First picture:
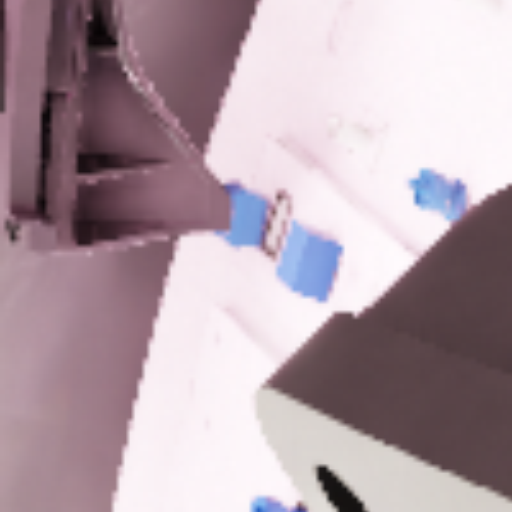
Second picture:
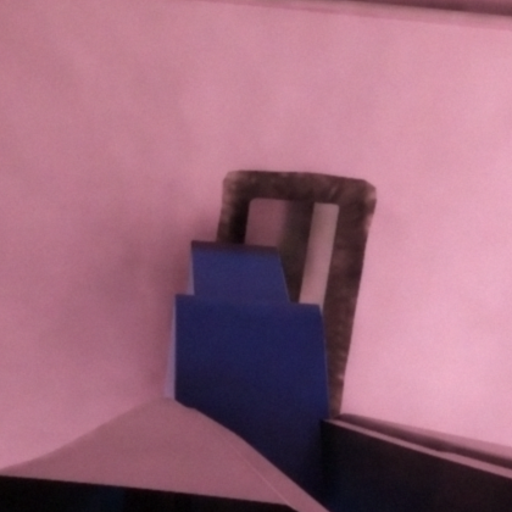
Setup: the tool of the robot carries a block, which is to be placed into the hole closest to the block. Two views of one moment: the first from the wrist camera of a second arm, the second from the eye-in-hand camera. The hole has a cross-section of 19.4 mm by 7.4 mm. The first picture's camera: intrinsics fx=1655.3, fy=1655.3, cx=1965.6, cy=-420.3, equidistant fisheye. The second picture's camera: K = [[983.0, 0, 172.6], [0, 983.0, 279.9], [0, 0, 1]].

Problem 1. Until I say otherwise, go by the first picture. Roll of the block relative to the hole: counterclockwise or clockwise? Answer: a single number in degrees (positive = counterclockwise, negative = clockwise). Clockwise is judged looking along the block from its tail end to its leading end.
1
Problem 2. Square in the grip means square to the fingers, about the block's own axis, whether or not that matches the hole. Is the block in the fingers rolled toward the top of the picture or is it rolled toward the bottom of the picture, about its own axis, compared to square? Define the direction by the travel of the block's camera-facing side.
Up
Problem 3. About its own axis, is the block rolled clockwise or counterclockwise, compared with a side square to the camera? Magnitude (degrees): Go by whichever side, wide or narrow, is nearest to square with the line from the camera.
Hard to tell from this view: probably between 30° clockwise and 12° counterclockwise. I'd look again from closer, or from another side.
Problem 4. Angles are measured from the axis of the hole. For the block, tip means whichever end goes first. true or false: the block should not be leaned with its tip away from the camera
false
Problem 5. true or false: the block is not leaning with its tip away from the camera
true
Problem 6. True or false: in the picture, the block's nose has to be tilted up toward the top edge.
False
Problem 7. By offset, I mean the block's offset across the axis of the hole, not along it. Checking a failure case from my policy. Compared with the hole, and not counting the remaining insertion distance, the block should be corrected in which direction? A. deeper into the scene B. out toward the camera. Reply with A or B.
B
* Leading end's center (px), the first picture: (262,220)
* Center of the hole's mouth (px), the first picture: (276,224)
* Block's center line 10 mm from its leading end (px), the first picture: (239,215)
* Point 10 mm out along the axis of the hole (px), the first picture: (255,216)
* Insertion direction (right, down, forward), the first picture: [0.00, 0.53, 0.85]
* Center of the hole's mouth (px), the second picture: (279,314)
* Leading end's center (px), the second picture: (220,347)
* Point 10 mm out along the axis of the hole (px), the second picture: (298,369)
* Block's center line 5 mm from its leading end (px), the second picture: (223,384)
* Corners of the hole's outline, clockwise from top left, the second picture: (249,196), (343,204), (307,422), (220,416)
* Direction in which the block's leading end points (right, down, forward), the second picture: [-0.01, -0.49, 0.87]
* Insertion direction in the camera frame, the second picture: [-0.04, -0.36, 0.93]
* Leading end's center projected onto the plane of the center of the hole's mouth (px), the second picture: (216,330)
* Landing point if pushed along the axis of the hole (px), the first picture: (269,223)
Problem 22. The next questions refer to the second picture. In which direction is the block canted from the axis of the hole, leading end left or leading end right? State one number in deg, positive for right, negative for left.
4
